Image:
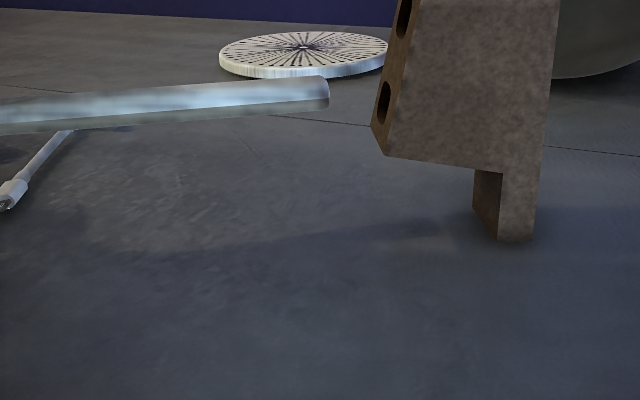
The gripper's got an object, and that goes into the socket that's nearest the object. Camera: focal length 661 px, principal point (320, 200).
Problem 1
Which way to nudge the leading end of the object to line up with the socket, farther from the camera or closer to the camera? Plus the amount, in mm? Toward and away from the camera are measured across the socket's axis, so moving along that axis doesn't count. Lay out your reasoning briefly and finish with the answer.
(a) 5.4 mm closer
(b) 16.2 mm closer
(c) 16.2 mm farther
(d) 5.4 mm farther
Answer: Leading end at (326, 92), socket at (383, 103)
Gap along the axis ≈ 15.6 mm
Pushed straight in, it lands at (379, 100)
Its miss has a component of 4.3 px farther from the camera
Scale that way ≈ 0.8 px/mm
Offset = 4.3 / 0.8 = 5.4 mm
So: a
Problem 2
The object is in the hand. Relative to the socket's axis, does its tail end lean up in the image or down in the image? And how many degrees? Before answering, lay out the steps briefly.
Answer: Leading end at (326, 92)
50 mm back along its center line: (145, 111)
If it were straight, that would be at (145, 63)
The difference has a component of 46.7 px down in the image
At about 3.75 px/mm, that's 46.7 / 3.75 = 12.5 mm
Its tail end leans asin(12.5 / 50) = 14° that way, so its leading end points up in the image
So: Down, 14°
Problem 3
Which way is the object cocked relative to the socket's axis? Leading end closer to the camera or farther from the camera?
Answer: Farther
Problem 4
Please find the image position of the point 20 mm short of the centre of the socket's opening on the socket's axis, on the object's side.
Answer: (313, 91)
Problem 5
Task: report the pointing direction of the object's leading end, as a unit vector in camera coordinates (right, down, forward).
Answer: [0.97, -0.13, 0.20]
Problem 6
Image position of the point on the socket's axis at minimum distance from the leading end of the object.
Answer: (328, 94)
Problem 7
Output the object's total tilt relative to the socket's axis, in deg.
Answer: 15°
